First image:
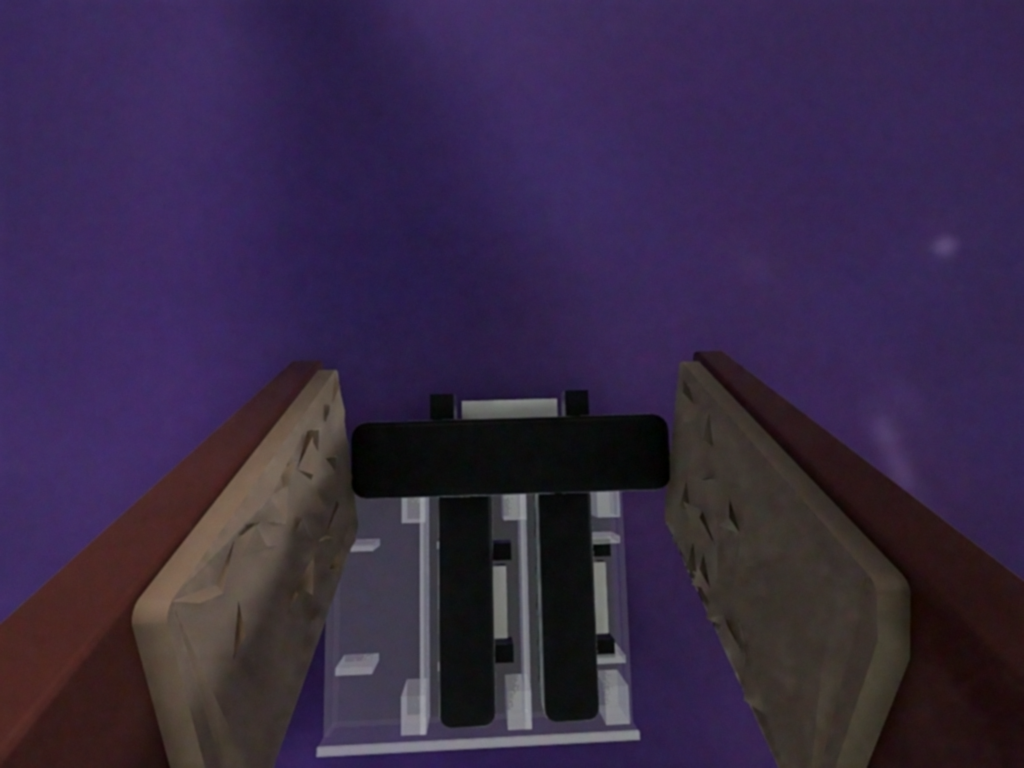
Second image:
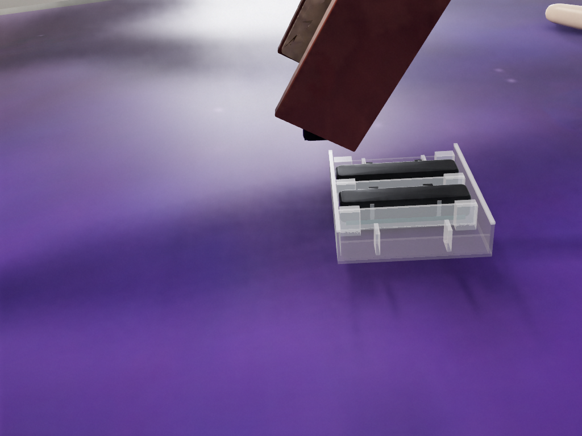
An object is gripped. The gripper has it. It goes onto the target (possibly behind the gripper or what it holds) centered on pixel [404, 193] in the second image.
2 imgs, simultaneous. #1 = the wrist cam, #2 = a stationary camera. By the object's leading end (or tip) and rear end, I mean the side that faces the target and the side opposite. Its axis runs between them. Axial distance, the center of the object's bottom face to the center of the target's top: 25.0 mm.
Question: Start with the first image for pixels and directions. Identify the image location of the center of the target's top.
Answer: [466, 605]
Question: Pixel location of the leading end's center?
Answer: [510, 443]
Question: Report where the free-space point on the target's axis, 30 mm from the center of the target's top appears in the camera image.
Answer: [462, 664]
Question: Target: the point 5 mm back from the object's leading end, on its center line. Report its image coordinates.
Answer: [510, 443]
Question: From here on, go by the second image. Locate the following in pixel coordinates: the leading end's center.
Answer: [312, 112]
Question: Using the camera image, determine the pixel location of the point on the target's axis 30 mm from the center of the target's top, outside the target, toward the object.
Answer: [405, 99]
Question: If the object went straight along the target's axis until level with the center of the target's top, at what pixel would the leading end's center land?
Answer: [316, 187]
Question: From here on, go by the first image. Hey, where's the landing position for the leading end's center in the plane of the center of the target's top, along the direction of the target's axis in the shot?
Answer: [502, 448]
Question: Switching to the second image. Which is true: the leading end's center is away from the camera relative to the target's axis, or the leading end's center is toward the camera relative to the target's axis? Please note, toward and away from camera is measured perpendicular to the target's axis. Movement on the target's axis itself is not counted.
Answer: away
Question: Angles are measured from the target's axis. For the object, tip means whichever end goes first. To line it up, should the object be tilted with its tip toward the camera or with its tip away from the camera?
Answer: Tilt it 3° with its tip toward the camera.
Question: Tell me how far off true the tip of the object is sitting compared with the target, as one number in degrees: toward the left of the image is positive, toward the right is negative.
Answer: 2°
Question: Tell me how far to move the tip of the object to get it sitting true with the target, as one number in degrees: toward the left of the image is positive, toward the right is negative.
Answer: -2°
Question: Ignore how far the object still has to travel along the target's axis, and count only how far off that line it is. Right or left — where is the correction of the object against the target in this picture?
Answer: Right
